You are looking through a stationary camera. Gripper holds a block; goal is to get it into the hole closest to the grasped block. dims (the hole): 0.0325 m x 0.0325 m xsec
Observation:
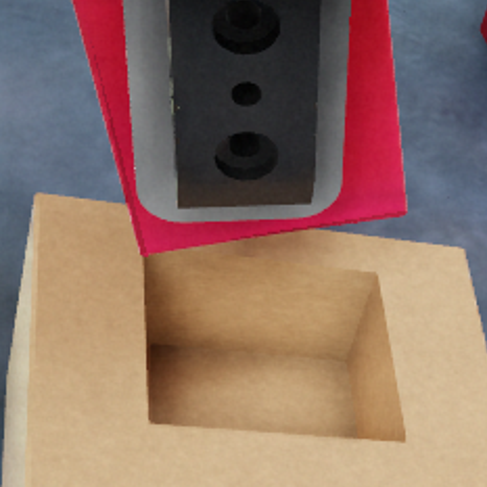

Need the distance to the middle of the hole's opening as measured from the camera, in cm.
21.5 cm
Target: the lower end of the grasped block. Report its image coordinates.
(260, 154)
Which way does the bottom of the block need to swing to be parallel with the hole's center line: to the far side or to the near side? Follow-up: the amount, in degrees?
5 degrees to the near side
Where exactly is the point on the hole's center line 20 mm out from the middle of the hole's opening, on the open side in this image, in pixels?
(306, 230)
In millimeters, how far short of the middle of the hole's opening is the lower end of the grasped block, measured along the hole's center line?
22.6 mm
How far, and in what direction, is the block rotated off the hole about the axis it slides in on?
3 degrees counterclockwise
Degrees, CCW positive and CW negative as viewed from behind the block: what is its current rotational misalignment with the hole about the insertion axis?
3°
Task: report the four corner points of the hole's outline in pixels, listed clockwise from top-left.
(142, 244), (377, 272), (407, 442), (148, 423)
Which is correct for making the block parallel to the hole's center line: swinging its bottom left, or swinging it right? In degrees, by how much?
19 degrees left
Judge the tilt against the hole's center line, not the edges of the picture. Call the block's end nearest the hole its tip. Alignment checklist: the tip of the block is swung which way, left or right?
right
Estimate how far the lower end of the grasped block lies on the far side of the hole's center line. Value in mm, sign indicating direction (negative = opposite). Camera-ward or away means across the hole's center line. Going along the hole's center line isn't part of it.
8.7
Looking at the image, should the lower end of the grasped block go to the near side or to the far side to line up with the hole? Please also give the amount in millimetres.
8.7 mm to the near side
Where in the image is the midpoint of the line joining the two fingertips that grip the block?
(223, 53)
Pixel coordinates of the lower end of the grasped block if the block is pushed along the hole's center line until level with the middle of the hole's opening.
(225, 283)
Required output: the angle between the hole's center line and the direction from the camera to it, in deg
47
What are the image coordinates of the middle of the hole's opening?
(272, 341)
